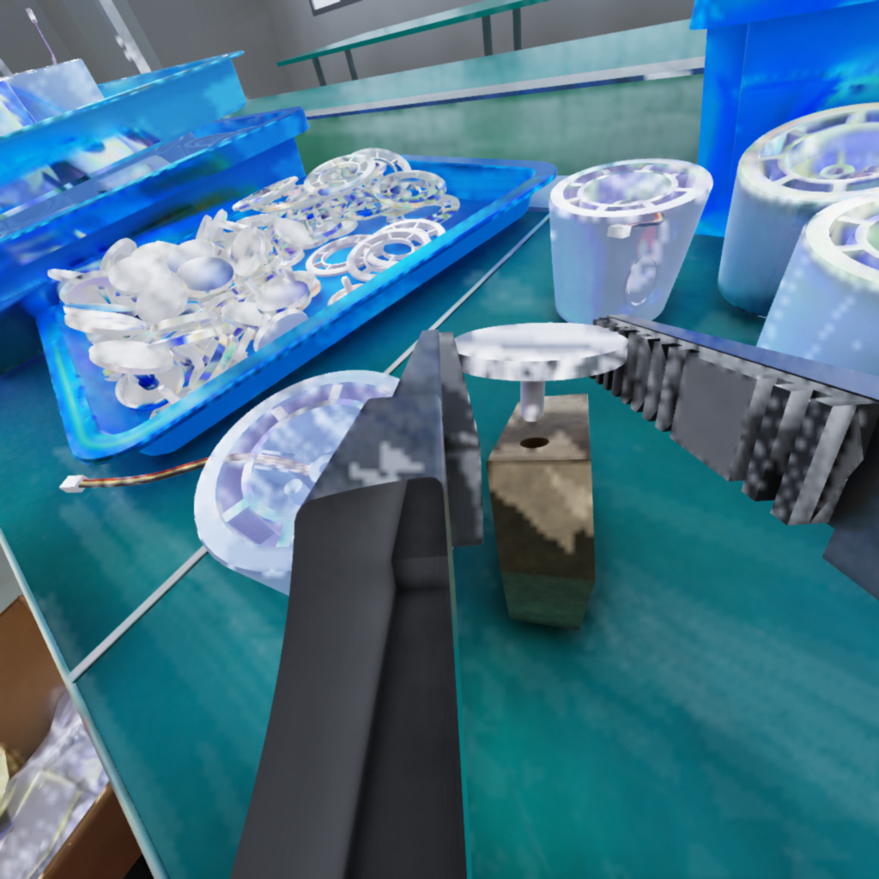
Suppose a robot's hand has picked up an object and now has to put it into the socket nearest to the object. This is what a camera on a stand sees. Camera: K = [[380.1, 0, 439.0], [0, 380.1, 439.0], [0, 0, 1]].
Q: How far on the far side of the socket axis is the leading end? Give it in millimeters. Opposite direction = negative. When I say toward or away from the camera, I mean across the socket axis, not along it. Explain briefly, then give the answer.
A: Leading end at [531, 418], socket at [534, 442]
Gap along the axis ≈ 4.6 mm
Pushed straight in, it lands at [533, 439]
Its miss has a component of 3.2 px further from the camera
Scale that way ≈ 1.71 px/mm
Offset = 3.2 / 1.71 = 1.9 mm
Answer: +1.9

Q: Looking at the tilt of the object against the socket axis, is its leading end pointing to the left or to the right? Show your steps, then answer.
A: Leading end at [531, 418]
10 mm back along its center line: [533, 371]
If it were straight, that would be at [527, 370]
The difference has a component of 5.7 px to the right
At about 5.26 px/mm, that's 5.7 / 5.26 = 1.1 mm
Its back end leans asin(1.1 / 10) = 6° that way, so its leading end points to the left
Answer: left

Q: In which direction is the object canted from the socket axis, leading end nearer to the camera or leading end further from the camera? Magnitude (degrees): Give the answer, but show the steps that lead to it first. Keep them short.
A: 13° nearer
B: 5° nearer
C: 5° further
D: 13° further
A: Leading end at [531, 418]
10 mm back along its center line: [533, 371]
If it were straight, that would be at [527, 370]
The difference has a component of 0.9 px nearer to the camera
At about 0.95 px/mm, that's 0.9 / 0.95 = 0.9 mm
Its back end leans asin(0.9 / 10) = 5° that way, so its leading end points further from the camera
Answer: C
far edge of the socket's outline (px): [533, 437]
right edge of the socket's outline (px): [549, 441]
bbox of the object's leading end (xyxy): [520, 414, 543, 423]
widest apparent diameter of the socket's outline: 30 px
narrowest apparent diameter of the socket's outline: 10 px
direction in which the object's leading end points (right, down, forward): [0.07, 0.90, 0.43]
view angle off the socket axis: 69°
